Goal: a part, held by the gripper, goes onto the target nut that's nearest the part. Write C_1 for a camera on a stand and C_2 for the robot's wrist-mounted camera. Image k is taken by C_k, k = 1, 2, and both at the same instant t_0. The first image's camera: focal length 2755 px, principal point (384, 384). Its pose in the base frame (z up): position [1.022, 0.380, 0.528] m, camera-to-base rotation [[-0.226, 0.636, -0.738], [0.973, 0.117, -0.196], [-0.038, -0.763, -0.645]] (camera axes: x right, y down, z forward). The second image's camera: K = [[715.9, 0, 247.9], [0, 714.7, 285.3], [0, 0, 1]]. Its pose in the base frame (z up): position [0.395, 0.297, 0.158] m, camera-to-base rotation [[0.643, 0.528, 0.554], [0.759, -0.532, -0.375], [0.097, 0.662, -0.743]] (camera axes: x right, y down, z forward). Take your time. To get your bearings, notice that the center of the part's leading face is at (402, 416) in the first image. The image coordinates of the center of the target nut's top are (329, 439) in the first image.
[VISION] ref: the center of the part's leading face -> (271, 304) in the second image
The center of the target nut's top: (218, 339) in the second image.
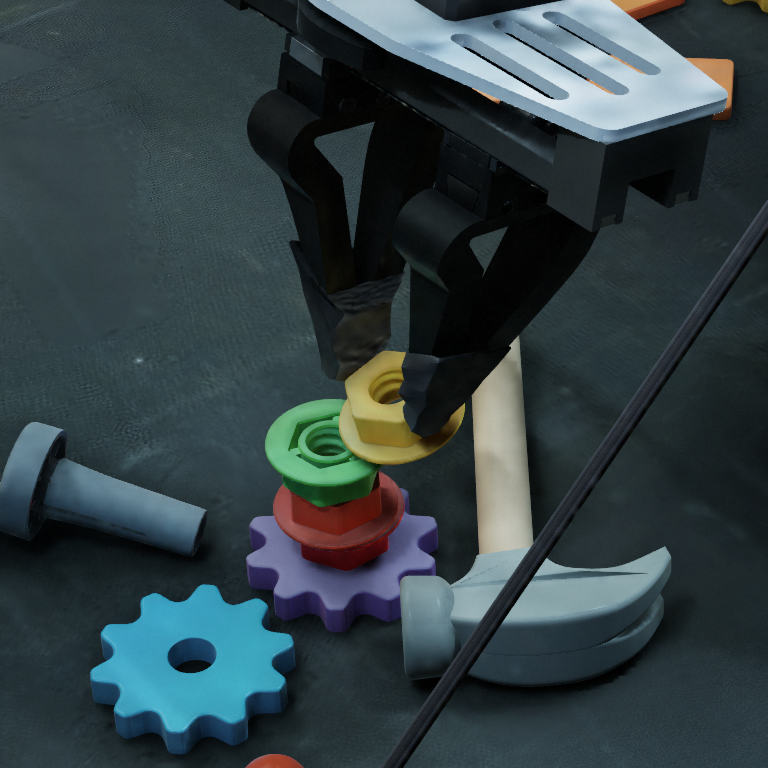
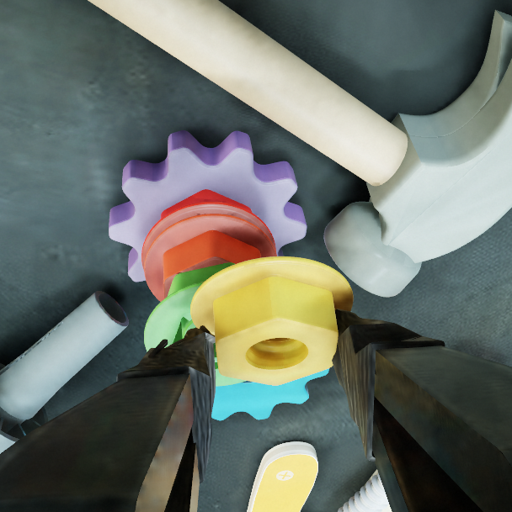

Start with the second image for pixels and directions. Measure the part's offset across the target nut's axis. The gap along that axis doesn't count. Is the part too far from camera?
No
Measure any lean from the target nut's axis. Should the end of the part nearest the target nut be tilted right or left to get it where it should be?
left
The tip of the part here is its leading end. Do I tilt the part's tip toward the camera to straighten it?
No.
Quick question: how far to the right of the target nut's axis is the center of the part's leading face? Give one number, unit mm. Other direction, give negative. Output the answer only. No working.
13
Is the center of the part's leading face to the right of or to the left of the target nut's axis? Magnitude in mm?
right, 13 mm
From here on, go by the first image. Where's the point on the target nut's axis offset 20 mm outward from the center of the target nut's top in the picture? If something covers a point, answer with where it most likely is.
(325, 382)
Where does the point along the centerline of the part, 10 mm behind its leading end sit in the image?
(393, 392)
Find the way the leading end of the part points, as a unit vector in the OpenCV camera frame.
[0.23, 0.66, 0.71]
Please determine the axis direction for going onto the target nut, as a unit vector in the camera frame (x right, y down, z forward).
[0.04, 0.76, 0.65]
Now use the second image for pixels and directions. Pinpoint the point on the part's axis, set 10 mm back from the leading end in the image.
(275, 344)
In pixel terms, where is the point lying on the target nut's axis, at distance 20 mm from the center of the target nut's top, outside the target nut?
(225, 407)
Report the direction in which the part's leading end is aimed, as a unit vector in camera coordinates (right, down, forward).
[-0.07, -0.81, 0.58]
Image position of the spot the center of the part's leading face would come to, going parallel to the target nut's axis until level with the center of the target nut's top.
(267, 283)
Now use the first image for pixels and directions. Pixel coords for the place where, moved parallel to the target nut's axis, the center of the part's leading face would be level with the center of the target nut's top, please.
(403, 435)
